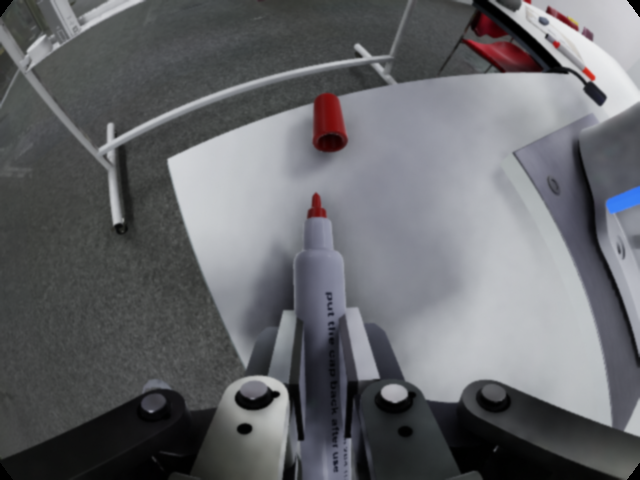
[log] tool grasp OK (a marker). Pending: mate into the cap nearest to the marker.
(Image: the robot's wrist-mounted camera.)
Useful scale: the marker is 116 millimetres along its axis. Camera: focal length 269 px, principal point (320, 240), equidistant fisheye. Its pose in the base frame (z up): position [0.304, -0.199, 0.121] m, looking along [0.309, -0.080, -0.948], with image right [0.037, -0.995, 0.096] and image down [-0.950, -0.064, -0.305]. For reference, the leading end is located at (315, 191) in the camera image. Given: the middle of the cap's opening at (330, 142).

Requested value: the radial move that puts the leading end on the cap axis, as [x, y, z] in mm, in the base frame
[0.6, -7.9, -5.7]
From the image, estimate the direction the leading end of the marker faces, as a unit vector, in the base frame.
[1.00, 0.07, 0.00]
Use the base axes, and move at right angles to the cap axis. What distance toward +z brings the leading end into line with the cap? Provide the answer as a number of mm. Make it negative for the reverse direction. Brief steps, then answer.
Move to the right ≈ 7.1 mm, along [0.08, -0.99, 0.14]
Move further from the camera ≈ 6.7 mm, along [0.01, -0.14, -0.99]
z: 7.1 × 0.14 + 6.7 × -0.99 = -5.6 mm
Answer: -5.6
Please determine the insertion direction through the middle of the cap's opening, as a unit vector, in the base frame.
[1.00, 0.08, 0.00]
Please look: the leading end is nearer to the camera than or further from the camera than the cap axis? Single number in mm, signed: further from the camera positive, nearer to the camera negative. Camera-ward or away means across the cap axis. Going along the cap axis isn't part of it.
-6.7
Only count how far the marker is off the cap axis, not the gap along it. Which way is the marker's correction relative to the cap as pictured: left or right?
Right
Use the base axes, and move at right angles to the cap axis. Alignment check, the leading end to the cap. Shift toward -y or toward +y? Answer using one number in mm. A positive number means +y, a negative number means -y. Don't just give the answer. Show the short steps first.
Move to the right ≈ 7.1 mm, along [0.08, -0.99, 0.14]
Move further from the camera ≈ 6.7 mm, along [0.01, -0.14, -0.99]
y: 7.1 × -0.99 + 6.7 × -0.14 = -8.0 mm
Answer: -8.0
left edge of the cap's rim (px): (317, 143)
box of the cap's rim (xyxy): [317, 134, 343, 150]
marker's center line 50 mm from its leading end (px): (320, 329)
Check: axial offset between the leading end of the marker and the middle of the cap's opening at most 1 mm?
no
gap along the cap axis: 28.3 mm
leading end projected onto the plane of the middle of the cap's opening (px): (313, 134)
